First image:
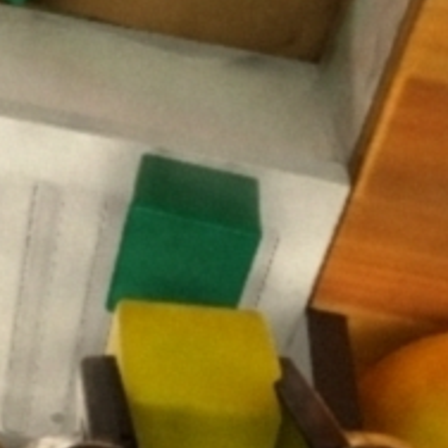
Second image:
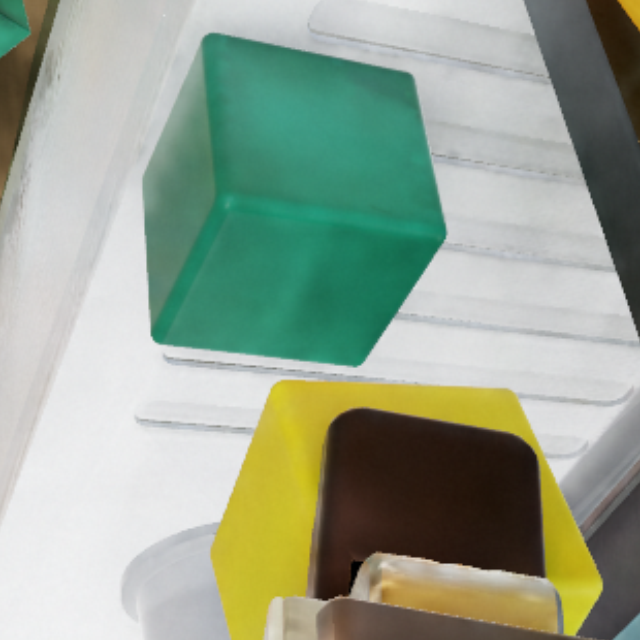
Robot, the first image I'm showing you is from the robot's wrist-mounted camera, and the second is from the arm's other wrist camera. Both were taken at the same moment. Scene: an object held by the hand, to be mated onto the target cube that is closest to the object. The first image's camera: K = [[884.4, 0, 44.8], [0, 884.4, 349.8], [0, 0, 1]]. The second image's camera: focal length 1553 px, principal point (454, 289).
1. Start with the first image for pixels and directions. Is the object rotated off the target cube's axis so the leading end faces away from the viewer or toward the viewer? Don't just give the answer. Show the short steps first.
Leading end at (175, 358)
20 mm back along its center line: (187, 430)
If it were straight, that would be at (168, 423)
The difference has a component of 6.3 px away from the viewer
At about 4.04 px/mm, that's 6.3 / 4.04 = 1.6 mm
Its back end leans asin(1.6 / 20) = 5° that way, so its leading end points toward the viewer
So: Toward

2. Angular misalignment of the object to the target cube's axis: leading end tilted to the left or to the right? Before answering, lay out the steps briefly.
Leading end at (175, 358)
20 mm back along its center line: (187, 430)
If it were straight, that would be at (168, 423)
The difference has a component of 19.4 px to the right
At about 5.44 px/mm, that's 19.4 / 5.44 = 3.6 mm
Its back end leans asin(3.6 / 20) = 10° that way, so its leading end points to the left
So: Left

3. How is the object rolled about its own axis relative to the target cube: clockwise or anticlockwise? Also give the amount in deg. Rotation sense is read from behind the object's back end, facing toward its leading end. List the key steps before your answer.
Across its leading end, its midline runs from (104, 352) to (244, 364)
Matched to the target cube, that would run from (105, 350) to (244, 366)
So it's rolled about 2° anticlockwise
So: Anticlockwise, 2°

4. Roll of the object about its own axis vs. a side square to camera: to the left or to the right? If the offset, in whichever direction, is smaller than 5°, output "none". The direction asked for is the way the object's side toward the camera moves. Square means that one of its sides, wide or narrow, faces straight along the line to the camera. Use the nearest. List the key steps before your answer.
Across its leading end, its midline runs from (104, 352) to (244, 364)
Square to the camera, that would run from (104, 370) to (247, 346)
So it's rolled about 20° to the right
So: Right

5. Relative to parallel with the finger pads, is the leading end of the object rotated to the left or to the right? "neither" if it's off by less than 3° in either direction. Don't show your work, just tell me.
neither

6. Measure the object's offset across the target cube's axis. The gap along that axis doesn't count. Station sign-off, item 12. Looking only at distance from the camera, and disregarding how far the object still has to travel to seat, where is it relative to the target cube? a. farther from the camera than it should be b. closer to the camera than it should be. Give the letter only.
a

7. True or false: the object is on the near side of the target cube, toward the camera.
False

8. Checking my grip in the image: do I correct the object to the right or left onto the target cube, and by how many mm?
Left, 0.7 mm

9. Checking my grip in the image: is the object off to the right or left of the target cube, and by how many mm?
Right, 0.7 mm
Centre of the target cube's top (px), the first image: (180, 277)
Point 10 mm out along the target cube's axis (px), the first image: (177, 301)
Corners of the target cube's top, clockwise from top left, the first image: (130, 205), (265, 236), (226, 343), (103, 313)
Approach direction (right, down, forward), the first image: [0.18, -0.59, 0.79]
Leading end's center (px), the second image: (359, 467)
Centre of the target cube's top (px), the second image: (299, 294)
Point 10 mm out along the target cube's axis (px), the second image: (309, 360)
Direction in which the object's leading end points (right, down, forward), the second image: [-0.30, -0.67, 0.68]
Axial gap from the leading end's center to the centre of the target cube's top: 25.5 mm
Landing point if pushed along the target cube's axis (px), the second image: (329, 291)
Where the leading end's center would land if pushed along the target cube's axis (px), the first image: (182, 291)
